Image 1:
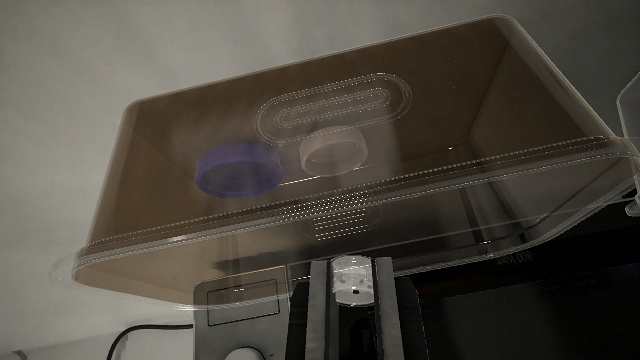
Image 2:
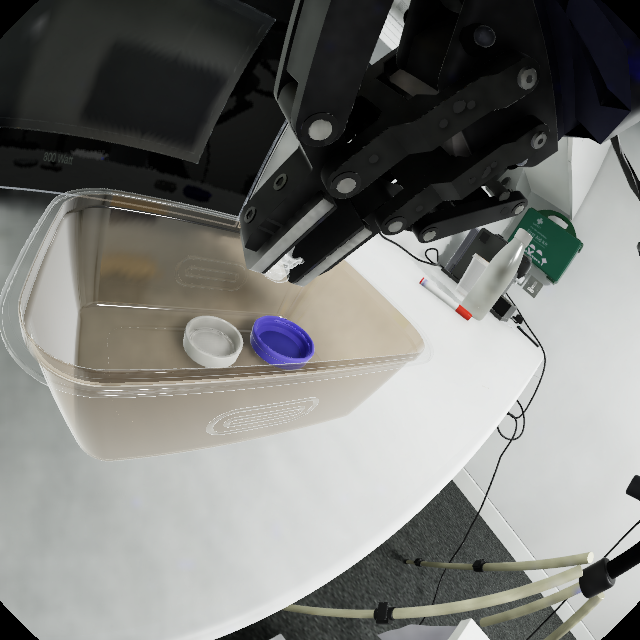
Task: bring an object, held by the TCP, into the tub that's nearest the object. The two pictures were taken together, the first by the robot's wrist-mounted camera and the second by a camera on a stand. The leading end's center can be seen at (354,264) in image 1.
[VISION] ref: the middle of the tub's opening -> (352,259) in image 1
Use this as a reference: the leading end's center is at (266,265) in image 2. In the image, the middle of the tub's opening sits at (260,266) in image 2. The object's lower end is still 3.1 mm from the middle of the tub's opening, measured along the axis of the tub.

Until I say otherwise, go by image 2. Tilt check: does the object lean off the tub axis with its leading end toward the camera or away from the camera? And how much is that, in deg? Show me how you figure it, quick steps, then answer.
Leading end at (266,265)
10 mm back along its center line: (283,247)
If it were straight, that would be at (277,242)
The difference has a component of 0.6 px toward the camera
At about 0.8 px/mm, that's 0.6 / 0.8 = 0.7 mm
Its rear end leans asin(0.7 / 10) = 4° that way, so its leading end points away from the camera
Answer: 4° away
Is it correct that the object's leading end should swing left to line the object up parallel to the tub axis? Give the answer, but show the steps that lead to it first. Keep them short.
Leading end at (266,265)
10 mm back along its center line: (283,247)
If it were straight, that would be at (277,242)
The difference has a component of 7.7 px right
At about 2.67 px/mm, that's 7.7 / 2.67 = 2.9 mm
Its rear end leans asin(2.9 / 10) = 17° that way, so its leading end points left
Answer: No
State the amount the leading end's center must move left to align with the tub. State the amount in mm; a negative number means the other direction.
2.2
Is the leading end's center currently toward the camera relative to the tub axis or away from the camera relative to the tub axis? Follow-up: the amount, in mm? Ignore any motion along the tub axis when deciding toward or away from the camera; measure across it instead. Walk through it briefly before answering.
Image 2: leading end at (266,265), tub at (260,266)
Image 1: leading end at (354,264), tub at (352,259)
Let g be the gap along the axis, d the offset away from image 2's camera, and s the offset to the right in image 2
s ≈ 2.2 mm
In image 2 it looks 1.3 mm out along the axis: 0.92 g + 0.38 d = 1.3
In image 1 it looks 0.4 mm across the axis (right is positive): -0.54 d - 0.84 s = 0.4
Solving: g = 3.1 mm, d = -4.2 mm
Answer: 4.2 mm toward
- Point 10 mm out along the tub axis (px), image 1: (357,286)
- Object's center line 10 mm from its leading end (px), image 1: (353,292)
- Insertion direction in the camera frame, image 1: [-0.16, -0.89, 0.43]
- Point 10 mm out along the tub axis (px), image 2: (270,244)
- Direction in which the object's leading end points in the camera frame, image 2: [-0.70, 0.58, 0.41]
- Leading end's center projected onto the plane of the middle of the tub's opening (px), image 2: (263,272)
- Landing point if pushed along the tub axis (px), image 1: (352,256)
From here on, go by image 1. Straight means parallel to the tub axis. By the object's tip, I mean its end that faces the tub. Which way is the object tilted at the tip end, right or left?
Right
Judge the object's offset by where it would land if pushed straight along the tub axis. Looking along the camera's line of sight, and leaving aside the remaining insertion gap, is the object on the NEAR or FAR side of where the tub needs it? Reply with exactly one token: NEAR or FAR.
NEAR
